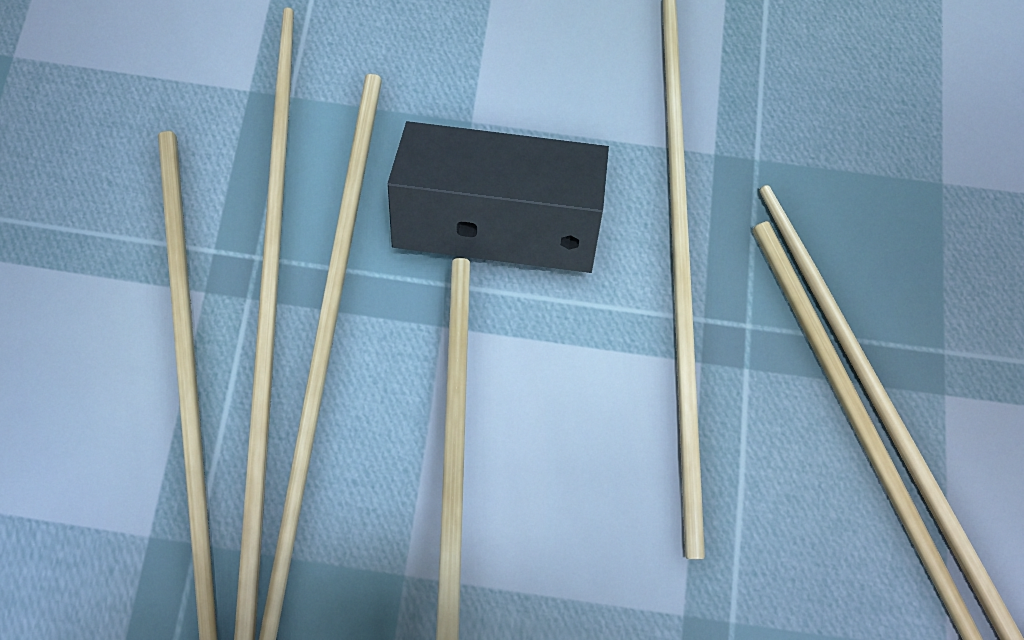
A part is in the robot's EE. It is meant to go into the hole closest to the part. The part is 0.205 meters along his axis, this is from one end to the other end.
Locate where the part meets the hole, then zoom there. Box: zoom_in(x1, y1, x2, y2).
zoom_in(410, 210, 530, 330)
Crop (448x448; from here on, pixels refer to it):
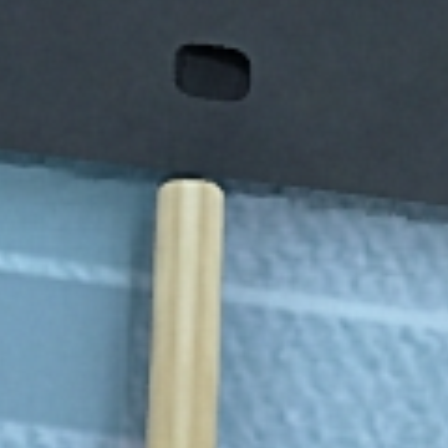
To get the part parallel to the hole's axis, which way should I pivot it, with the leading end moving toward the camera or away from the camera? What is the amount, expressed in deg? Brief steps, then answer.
If it were straight, the part would be seen about 48° from end-on
It's seen about 47° from end-on
Its rear end leans 48 - 47 = 1° toward the camera, so its leading end points away from the camera
=> 1° toward
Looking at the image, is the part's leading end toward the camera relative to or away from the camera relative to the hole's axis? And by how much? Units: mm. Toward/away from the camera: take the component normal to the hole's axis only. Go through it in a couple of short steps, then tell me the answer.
Leading end at (190, 199), hole at (212, 72)
Gap along the axis ≈ 7.6 mm
Pushed straight in, it lands at (205, 128)
Its miss has a component of 56.0 px away from the camera
Scale that way ≈ 8.85 px/mm
Offset = 56.0 / 8.85 = 6.3 mm
=> 6.3 mm away
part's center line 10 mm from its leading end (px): (187, 297)
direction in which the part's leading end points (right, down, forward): [-0.01, -0.77, 0.63]
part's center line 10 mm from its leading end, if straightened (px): (169, 296)
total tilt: 7°
